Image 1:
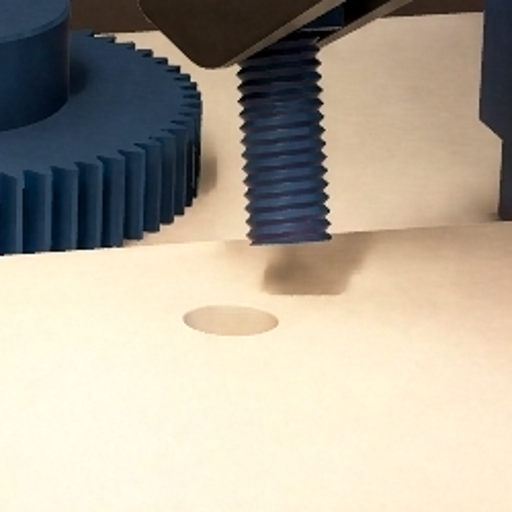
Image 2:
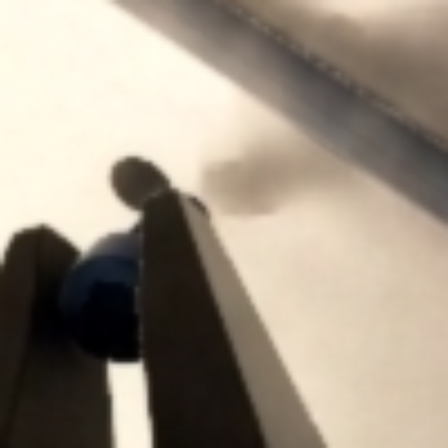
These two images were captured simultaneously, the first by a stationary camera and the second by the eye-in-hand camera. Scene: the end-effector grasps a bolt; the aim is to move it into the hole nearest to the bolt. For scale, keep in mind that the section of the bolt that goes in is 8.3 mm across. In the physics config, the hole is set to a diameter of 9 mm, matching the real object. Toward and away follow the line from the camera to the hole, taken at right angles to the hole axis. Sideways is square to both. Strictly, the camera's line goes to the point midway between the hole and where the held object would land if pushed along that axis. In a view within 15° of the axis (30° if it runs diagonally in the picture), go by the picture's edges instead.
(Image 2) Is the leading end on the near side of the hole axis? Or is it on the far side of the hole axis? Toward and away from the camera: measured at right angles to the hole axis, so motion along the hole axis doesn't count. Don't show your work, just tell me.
near side
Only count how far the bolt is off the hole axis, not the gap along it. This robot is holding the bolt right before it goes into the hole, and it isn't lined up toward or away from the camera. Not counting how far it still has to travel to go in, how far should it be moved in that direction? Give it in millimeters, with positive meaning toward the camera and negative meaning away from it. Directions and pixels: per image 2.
-4.6 mm
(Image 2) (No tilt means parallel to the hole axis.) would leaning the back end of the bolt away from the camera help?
yes
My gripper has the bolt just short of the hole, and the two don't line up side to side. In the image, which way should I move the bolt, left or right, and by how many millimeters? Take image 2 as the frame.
Left, 6.8 mm
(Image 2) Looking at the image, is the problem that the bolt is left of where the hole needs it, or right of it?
It's right of it.
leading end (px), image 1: (289, 242)
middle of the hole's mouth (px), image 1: (230, 318)
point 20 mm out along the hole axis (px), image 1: (238, 119)
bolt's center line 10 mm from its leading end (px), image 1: (282, 138)
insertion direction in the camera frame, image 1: [-0.02, 0.93, 0.36]
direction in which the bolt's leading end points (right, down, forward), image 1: [0.06, 1.00, 0.06]
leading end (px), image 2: (179, 220)
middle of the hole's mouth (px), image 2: (140, 186)
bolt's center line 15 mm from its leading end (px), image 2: (147, 265)
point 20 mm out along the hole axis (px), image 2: (72, 275)
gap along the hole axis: 5.8 mm
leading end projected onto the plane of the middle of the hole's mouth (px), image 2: (197, 195)
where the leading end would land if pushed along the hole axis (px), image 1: (286, 299)
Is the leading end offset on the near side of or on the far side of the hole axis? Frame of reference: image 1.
far side
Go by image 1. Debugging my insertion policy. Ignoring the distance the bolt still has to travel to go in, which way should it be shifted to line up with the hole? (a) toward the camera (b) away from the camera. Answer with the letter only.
a
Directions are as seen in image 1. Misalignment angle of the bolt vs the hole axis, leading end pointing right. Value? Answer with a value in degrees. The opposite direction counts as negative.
6
